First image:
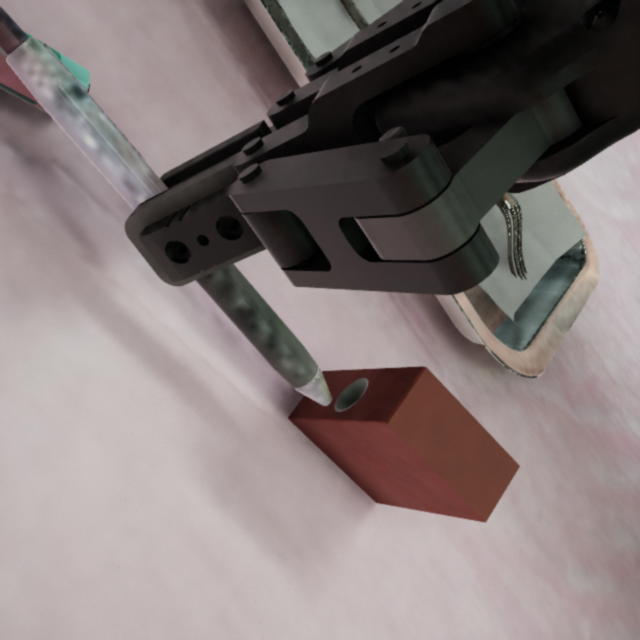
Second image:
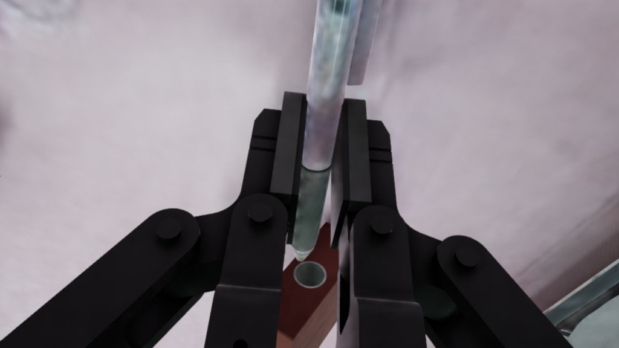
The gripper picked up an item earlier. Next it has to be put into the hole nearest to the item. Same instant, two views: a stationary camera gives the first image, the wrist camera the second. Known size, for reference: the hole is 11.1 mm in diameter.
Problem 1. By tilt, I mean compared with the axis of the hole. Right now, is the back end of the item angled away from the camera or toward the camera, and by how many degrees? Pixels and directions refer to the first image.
Toward the camera, 2 degrees

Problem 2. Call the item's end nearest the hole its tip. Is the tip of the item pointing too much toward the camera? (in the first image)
No

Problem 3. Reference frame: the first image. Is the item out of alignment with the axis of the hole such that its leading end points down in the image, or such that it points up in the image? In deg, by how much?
Down, 4°

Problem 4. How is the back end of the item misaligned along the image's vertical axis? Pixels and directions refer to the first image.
Tilted up
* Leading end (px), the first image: (328, 402)
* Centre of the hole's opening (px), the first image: (351, 394)
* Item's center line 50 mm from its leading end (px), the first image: (214, 271)
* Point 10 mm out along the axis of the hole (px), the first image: (327, 371)
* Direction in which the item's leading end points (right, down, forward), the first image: [0.60, 0.72, 0.35]
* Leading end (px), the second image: (300, 258)
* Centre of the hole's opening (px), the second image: (310, 274)
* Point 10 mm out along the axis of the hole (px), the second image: (312, 257)
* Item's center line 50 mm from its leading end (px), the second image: (314, 166)
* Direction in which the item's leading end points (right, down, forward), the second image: [-0.10, 0.69, 0.72]
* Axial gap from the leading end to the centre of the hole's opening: 3.4 mm
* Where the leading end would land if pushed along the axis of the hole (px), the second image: (299, 264)
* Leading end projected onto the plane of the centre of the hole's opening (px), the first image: (336, 410)
